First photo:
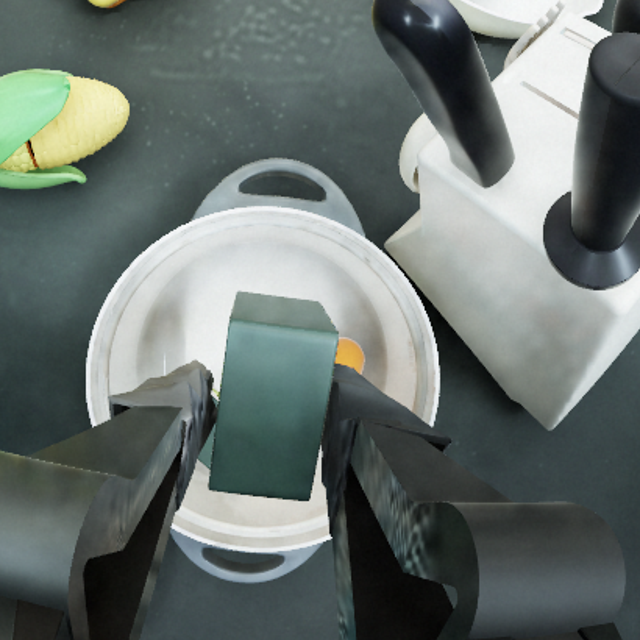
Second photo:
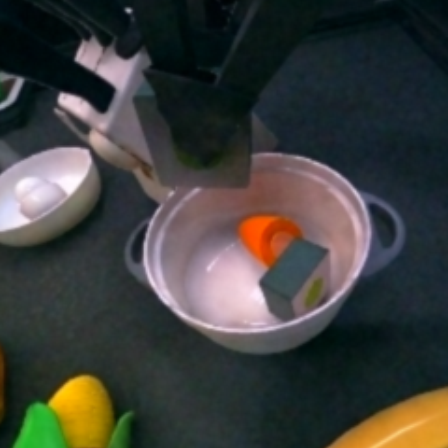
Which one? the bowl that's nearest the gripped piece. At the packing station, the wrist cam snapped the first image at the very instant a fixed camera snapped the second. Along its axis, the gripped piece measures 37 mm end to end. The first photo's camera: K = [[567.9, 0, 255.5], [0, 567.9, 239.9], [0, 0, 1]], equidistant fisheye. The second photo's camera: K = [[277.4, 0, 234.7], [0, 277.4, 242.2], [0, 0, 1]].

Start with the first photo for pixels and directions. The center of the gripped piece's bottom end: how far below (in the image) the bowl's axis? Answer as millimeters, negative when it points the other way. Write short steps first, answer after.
Leading end at (268, 365), bowl at (262, 388)
Gap along the axis ≈ 35.4 mm
Pushed straight in, it lands at (266, 349)
Its miss has a component of 39.1 px up in the image
Scale that way ≈ 3.1 px/mm
Offset = 39.1 / 3.1 = 12.6 mm
Final answer: -12.6

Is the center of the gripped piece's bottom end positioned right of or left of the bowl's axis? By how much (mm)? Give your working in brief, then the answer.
Leading end at (268, 365), bowl at (262, 388)
Gap along the axis ≈ 35.4 mm
Pushed straight in, it lands at (266, 349)
Its miss has a component of 4.2 px right
Scale that way ≈ 3.16 px/mm
Offset = 4.2 / 3.16 = 1.3 mm
Final answer: right, 1.3 mm

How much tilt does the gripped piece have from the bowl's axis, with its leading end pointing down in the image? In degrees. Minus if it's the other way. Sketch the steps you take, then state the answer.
Leading end at (268, 365)
30 mm back along its center line: (270, 406)
If it were straight, that would be at (270, 386)
The difference has a component of 20.2 px down in the image
At about 4.8 px/mm, that's 20.2 / 4.8 = 4.2 mm
Its back end leans asin(4.2 / 30) = 8° that way, so its leading end points up in the image
Final answer: -8

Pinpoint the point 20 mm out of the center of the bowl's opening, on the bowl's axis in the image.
(262, 401)

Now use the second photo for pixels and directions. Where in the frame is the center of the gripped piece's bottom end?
(208, 172)

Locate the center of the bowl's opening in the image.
(249, 223)

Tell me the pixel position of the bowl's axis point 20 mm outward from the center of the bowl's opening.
(243, 195)

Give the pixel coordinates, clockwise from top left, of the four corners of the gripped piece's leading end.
(172, 157), (251, 158), (249, 189), (161, 187)

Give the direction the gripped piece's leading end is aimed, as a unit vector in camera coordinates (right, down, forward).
[0.05, 0.61, 0.79]

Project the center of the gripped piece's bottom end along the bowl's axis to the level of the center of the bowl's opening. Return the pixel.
(225, 225)
